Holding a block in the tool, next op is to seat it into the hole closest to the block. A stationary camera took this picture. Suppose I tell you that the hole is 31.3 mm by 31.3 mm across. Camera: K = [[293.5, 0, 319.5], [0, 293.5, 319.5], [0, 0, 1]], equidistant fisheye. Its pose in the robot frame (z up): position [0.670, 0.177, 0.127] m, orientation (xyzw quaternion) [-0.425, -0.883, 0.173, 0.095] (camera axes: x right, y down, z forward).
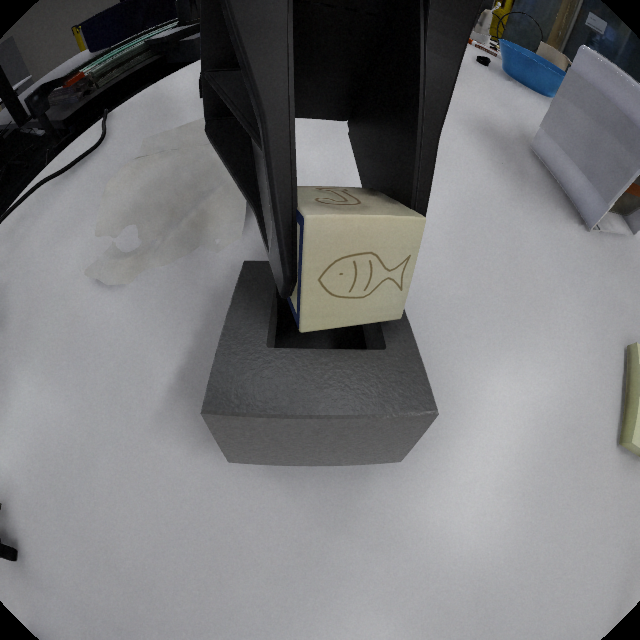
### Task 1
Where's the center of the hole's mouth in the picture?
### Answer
[324, 308]
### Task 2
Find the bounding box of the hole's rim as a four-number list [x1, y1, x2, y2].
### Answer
[265, 277, 387, 349]
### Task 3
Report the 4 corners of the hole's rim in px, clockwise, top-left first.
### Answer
[276, 277], [368, 280], [387, 349], [265, 347]
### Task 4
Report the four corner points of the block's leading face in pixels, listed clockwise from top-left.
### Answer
[278, 276], [360, 270], [402, 319], [299, 334]
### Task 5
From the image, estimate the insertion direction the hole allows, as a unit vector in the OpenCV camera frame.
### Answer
[-0.06, 0.73, 0.68]
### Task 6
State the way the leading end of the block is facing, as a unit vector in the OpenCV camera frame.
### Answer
[-0.07, 0.79, 0.60]
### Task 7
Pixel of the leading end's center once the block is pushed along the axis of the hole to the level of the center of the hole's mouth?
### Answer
[334, 303]
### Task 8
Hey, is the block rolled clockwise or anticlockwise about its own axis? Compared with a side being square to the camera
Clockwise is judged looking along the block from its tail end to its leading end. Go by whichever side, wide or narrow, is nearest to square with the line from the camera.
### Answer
Anticlockwise
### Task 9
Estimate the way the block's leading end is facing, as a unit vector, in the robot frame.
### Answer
[0.43, 0.27, -0.86]
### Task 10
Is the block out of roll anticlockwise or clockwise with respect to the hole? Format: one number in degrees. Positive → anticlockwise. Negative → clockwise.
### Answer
14.7
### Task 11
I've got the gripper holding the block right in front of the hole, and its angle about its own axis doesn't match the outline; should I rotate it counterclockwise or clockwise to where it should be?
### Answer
Rotate it 14.7° clockwise.
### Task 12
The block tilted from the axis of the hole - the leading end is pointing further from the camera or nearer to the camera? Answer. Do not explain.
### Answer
Nearer
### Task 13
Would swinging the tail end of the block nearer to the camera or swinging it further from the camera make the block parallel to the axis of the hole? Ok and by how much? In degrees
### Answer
5.5° nearer
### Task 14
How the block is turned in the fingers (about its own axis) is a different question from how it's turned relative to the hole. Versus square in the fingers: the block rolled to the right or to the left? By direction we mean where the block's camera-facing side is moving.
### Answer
Right
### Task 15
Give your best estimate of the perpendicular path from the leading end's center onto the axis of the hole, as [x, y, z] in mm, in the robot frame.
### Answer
[3.6, -1.0, 1.2]
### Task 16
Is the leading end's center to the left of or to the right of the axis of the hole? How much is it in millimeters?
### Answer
2.7 mm right
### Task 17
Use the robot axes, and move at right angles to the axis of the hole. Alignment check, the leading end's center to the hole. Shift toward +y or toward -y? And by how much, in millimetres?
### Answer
1.0 mm -y
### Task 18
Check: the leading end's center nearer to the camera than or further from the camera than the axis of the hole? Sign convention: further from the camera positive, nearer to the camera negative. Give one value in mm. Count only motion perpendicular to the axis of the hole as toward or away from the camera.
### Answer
2.8
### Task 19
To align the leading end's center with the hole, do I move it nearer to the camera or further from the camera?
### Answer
Nearer
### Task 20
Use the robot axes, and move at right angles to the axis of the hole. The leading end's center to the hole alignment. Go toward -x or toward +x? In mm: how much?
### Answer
3.6 mm +x
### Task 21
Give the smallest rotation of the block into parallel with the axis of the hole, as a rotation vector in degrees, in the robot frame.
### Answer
[-3, 5, 0]
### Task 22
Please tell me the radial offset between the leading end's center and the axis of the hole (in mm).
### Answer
3.9
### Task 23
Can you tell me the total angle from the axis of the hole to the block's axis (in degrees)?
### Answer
5.5
